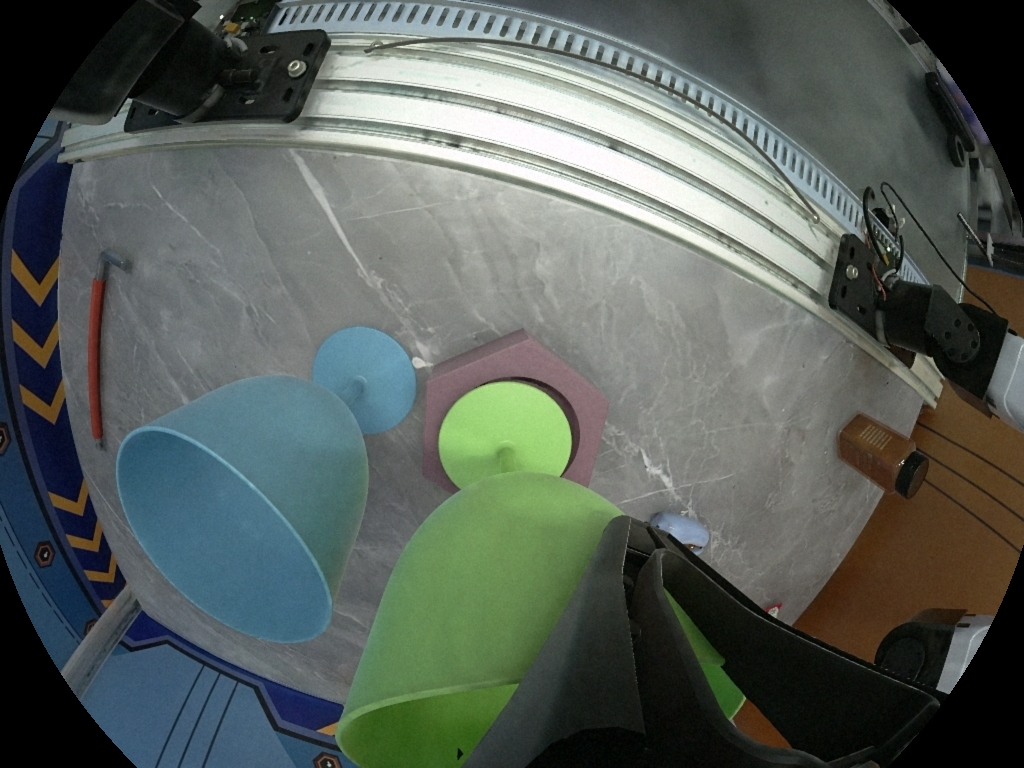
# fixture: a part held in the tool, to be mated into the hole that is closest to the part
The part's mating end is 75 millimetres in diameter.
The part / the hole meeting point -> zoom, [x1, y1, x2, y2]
[270, 200, 780, 710]
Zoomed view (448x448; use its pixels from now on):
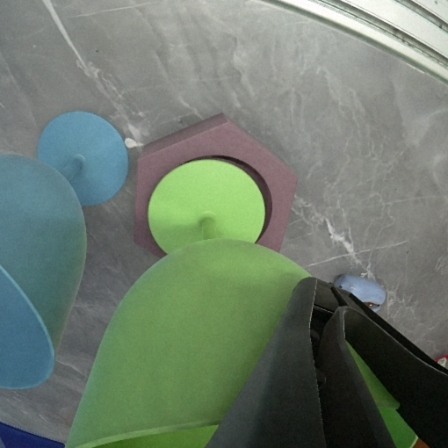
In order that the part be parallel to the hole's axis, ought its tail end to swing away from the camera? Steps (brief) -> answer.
If it were straight, the part would be seen about 28° from end-on
It's seen about 24° from end-on
Its tail end leans 28 - 24 = 4° towards the camera, so its leading end points away from the camera
So: yes
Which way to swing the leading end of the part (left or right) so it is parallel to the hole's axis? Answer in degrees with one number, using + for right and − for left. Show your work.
Leading end at (206, 216)
50 mm back along its center line: (211, 255)
If it were straight, that would be at (211, 262)
The difference has a component of 1.3 px right
At about 2.0 px/mm, that's 1.3 / 2.0 = 0.6 mm
Its tail end leans asin(0.6 / 50) = 1° that way, so its leading end points left
So: 1
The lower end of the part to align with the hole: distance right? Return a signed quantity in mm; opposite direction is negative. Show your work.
Leading end at (206, 216), hole at (213, 212)
Gap along the axis ≈ 5.9 mm
Pushed straight in, it lands at (206, 212)
Its miss has a component of 7.5 px left
Scale that way ≈ 1.53 px/mm
Offset = 7.5 / 1.53 = 4.9 mm
So: 4.9
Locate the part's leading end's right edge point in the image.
(264, 208)
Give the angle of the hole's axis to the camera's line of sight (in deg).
27
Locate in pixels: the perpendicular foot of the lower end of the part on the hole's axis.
(214, 216)
